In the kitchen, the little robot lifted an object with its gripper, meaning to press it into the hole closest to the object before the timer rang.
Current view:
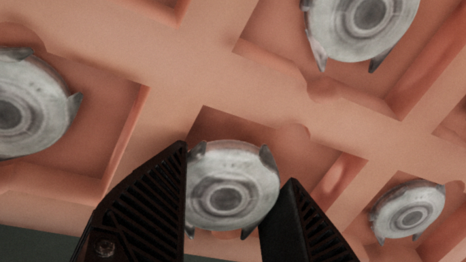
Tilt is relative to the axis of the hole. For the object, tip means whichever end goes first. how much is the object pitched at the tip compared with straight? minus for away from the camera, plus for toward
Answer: -3.6°

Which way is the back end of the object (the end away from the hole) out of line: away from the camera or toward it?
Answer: Toward it

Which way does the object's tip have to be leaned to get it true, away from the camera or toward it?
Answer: Toward

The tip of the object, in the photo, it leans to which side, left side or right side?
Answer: right

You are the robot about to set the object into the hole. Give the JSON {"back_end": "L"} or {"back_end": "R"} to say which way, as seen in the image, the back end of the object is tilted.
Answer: {"back_end": "L"}

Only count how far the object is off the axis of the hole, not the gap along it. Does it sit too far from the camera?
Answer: No.

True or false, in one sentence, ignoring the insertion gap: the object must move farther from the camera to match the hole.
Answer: True, it must move farther from the camera.

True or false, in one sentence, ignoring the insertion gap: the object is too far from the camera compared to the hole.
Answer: False, it is not too far from the camera.

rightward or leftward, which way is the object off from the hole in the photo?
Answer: leftward
